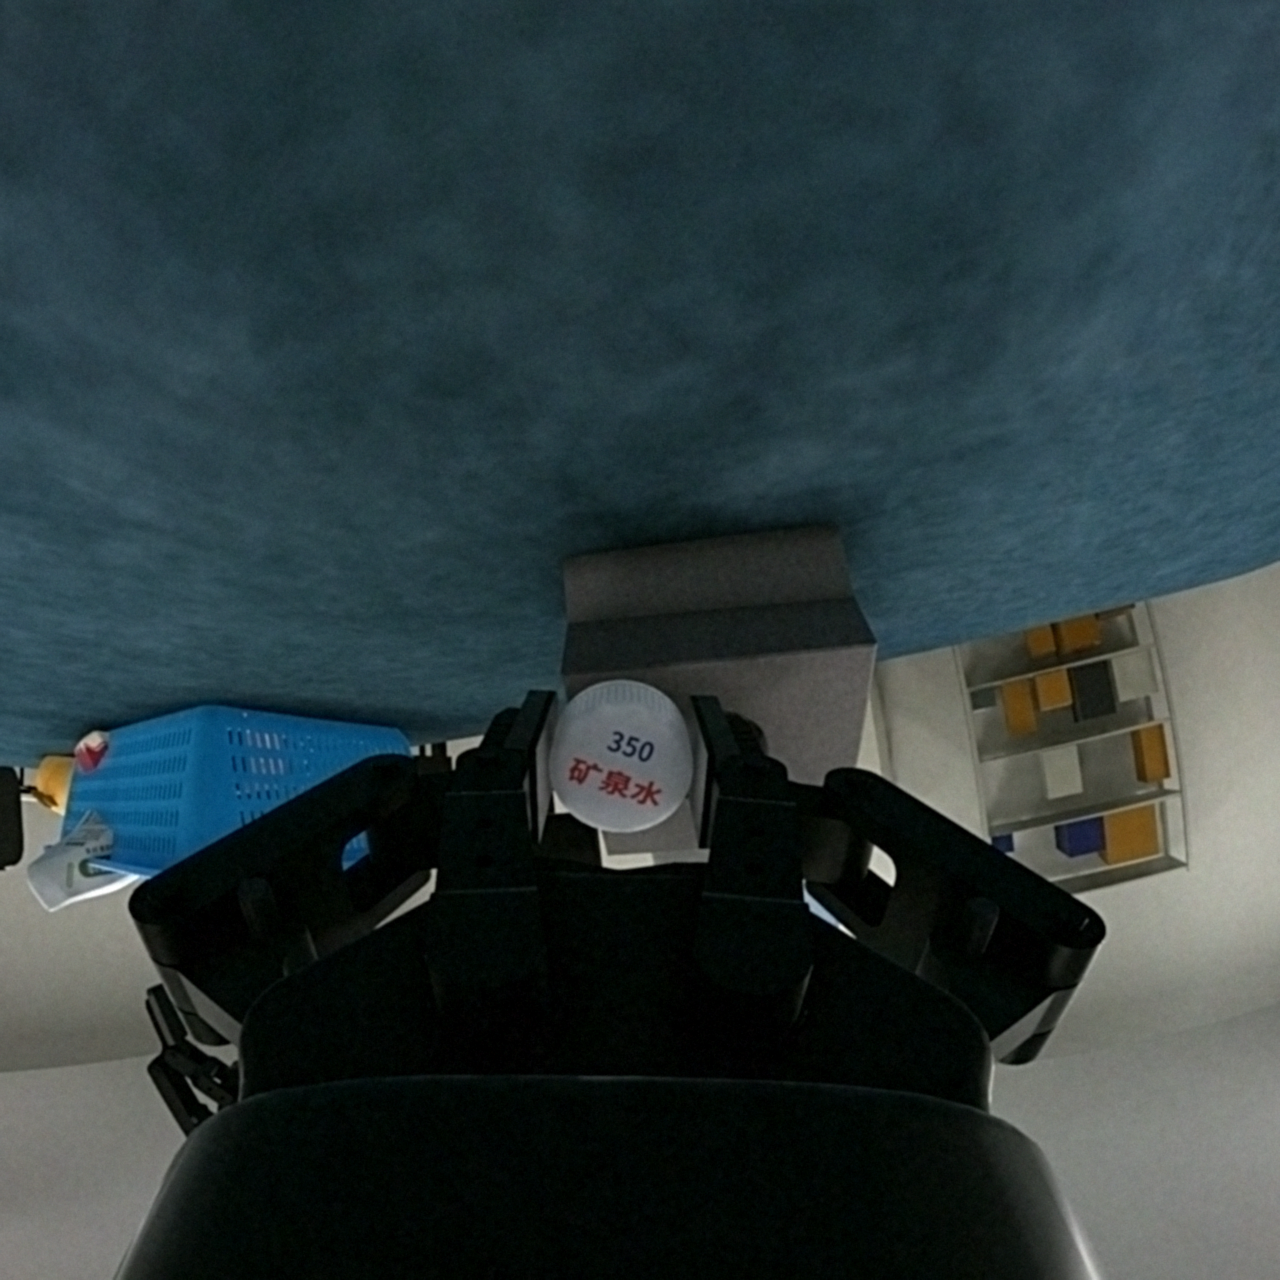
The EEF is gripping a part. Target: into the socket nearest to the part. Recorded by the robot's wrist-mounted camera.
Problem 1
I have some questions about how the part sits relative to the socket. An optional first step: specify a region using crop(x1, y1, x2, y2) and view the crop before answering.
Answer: crop(320, 370, 880, 930)
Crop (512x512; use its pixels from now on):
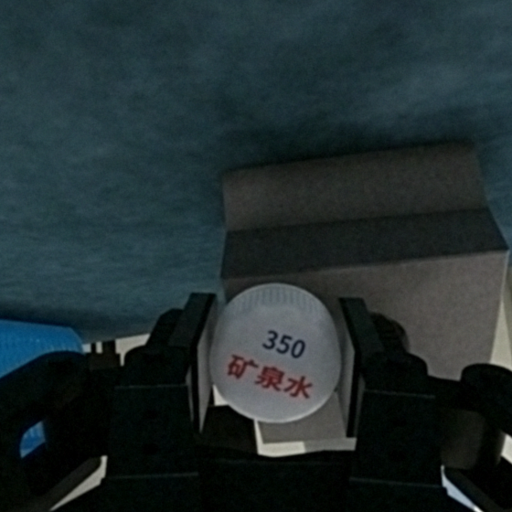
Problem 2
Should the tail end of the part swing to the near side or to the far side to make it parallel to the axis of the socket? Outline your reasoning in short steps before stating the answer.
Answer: Leading end at (275, 341)
10 mm back along its center line: (275, 356)
If it were straight, that would be at (274, 369)
The difference has a component of 10.5 px to the near side
At about 2.61 px/mm, that's 10.5 / 2.61 = 4.0 mm
Its tail end leans asin(4.0 / 10) = 24° that way, so its leading end points to the far side
So: far side
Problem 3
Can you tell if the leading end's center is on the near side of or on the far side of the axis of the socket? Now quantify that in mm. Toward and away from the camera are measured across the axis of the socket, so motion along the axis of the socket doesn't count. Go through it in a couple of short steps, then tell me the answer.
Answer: Leading end at (275, 341), socket at (350, 354)
Gap along the axis ≈ 15.8 mm
Pushed straight in, it lands at (276, 302)
Its miss has a component of 55.5 px to the near side
Scale that way ≈ 2.32 px/mm
Offset = 55.5 / 2.32 = 23.9 mm
So: near side, 23.9 mm
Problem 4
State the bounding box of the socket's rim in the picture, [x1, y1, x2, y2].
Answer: [290, 310, 410, 392]
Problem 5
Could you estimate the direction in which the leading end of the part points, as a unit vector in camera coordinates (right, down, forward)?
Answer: [-0.02, -0.22, 0.98]
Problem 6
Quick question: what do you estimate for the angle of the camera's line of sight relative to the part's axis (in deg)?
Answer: 22 deg
